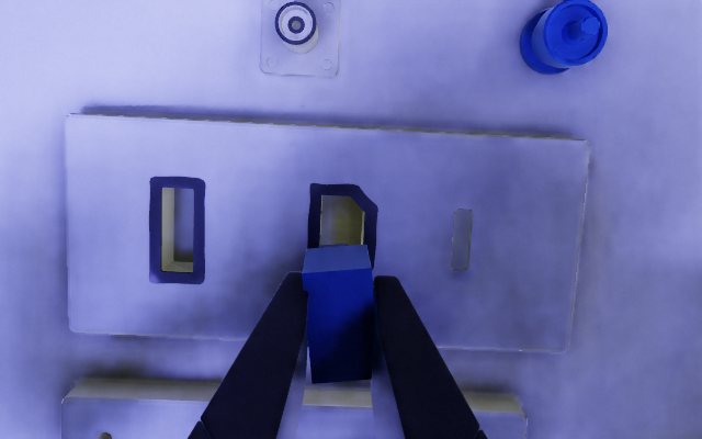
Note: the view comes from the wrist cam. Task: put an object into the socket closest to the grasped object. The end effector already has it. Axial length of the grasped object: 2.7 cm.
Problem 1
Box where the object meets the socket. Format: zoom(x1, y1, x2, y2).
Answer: zoom(190, 120, 470, 400)
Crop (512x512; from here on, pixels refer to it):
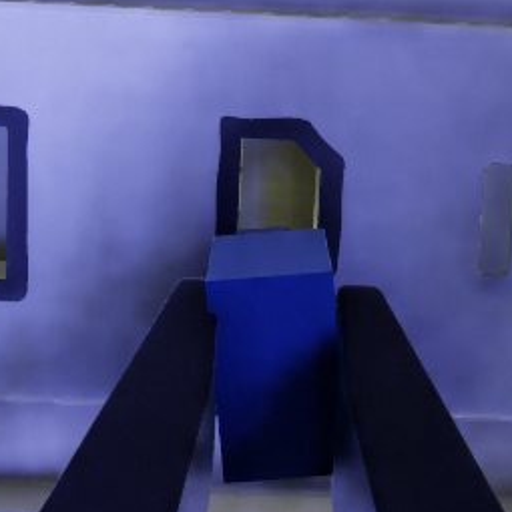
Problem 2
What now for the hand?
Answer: Swing the object's rear end 4° toward the top of the picture, pivoting on its leading end. Shift the object 8.7 mm toward the top of the picture. Then push it straight in.
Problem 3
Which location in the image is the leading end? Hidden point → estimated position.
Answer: [274, 293]
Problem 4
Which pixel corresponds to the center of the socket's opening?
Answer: [278, 213]
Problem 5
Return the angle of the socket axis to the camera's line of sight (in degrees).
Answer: 10
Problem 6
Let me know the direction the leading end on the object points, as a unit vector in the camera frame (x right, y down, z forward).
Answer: [-0.03, -0.21, 0.98]
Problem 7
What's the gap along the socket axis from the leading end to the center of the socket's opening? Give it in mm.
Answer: Can't tell exactly from nearly end-on: about 2 to 16 mm. A look from the side would settle it.
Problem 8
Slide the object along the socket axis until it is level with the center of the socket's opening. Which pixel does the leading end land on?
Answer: [274, 282]
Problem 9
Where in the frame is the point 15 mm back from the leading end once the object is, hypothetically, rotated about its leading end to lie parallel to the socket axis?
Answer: [275, 328]
